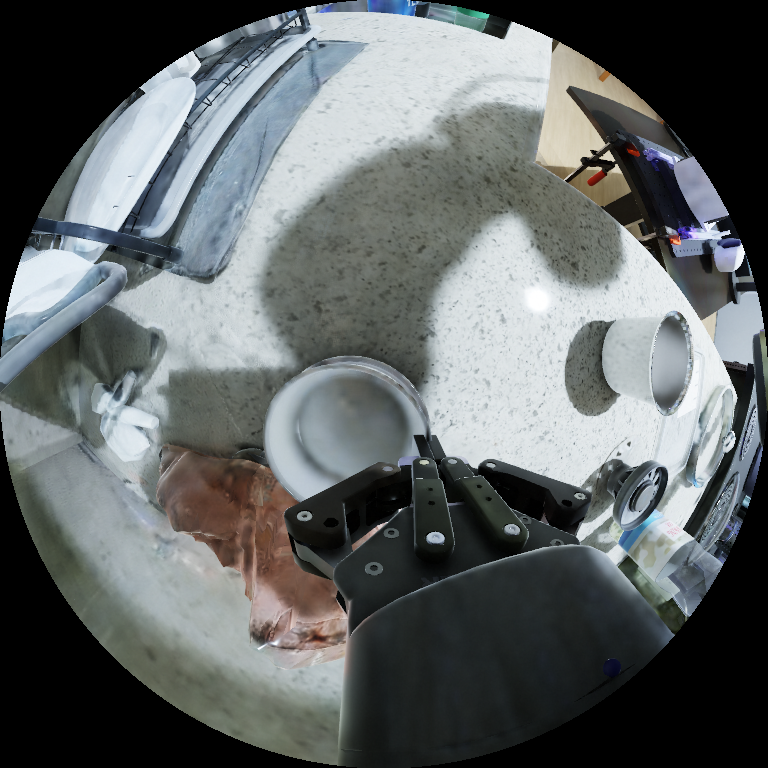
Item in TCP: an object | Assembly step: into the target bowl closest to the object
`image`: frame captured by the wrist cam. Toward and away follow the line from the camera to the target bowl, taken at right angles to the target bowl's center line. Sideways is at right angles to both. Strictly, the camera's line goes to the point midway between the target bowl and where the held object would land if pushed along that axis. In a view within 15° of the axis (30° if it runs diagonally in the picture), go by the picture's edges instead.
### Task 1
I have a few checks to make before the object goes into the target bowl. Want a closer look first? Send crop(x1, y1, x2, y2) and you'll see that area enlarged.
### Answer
crop(200, 240, 500, 540)
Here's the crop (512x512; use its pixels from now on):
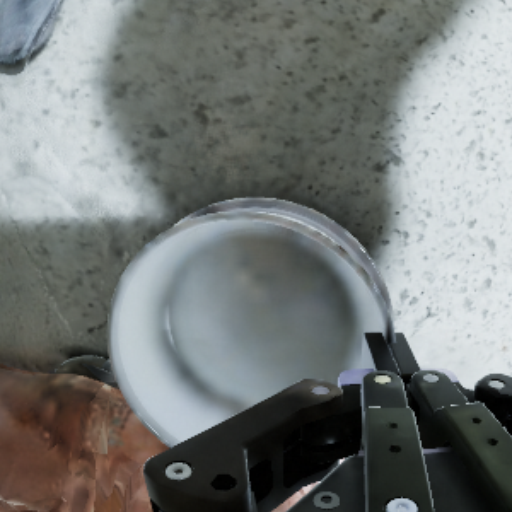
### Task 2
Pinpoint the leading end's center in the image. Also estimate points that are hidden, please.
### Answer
[260, 321]
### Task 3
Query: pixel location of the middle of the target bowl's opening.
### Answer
[257, 335]
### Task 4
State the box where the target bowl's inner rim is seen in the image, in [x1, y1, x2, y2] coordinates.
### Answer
[136, 205, 386, 441]
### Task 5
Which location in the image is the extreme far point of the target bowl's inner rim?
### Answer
[219, 432]
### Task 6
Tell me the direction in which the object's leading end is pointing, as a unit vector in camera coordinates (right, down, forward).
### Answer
[0.03, -0.20, 0.98]
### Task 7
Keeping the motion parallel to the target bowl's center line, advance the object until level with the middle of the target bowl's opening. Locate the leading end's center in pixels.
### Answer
[264, 312]
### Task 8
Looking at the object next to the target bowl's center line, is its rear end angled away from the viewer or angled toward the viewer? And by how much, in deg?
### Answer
2° away
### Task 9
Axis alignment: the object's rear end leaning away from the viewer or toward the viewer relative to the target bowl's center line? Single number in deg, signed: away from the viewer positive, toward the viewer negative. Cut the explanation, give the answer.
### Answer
2
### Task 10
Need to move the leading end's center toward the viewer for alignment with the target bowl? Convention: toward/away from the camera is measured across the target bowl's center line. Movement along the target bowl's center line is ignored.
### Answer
no
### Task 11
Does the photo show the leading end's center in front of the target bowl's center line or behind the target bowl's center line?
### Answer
in front
